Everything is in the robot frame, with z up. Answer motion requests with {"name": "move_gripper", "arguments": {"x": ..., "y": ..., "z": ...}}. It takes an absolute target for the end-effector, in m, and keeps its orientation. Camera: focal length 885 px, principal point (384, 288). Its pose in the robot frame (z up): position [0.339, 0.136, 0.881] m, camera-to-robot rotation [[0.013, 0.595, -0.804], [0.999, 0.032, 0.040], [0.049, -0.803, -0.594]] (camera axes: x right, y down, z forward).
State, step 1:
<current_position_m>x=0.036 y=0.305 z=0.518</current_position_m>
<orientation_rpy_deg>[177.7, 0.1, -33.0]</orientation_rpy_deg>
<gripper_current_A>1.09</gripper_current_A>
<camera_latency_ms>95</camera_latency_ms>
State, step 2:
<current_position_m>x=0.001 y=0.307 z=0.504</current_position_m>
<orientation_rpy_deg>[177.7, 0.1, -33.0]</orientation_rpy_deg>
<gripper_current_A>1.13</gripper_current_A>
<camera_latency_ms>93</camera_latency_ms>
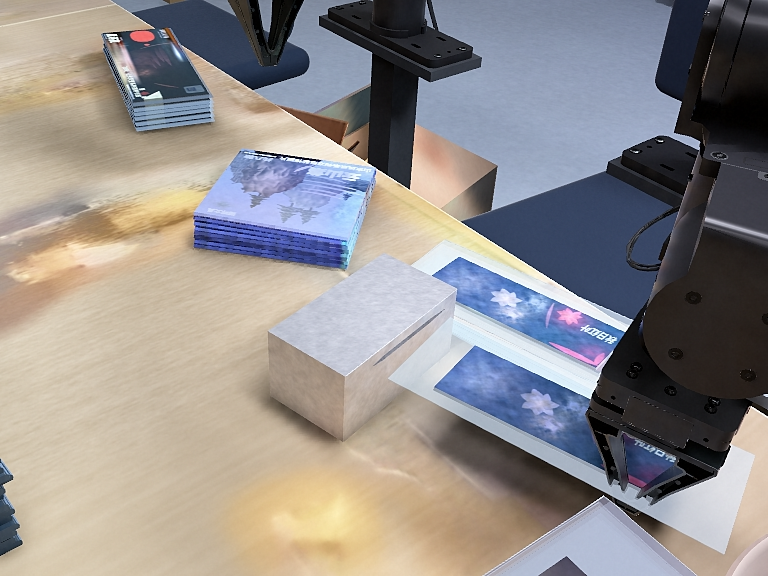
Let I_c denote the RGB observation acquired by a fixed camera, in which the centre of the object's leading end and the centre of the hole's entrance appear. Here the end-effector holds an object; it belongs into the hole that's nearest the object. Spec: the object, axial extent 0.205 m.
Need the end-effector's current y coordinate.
0.307 m
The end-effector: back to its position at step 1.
{"name": "move_gripper", "arguments": {"x": 0.036, "y": 0.305, "z": 0.518}}
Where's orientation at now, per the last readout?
[177.7, 0.1, -33.0]
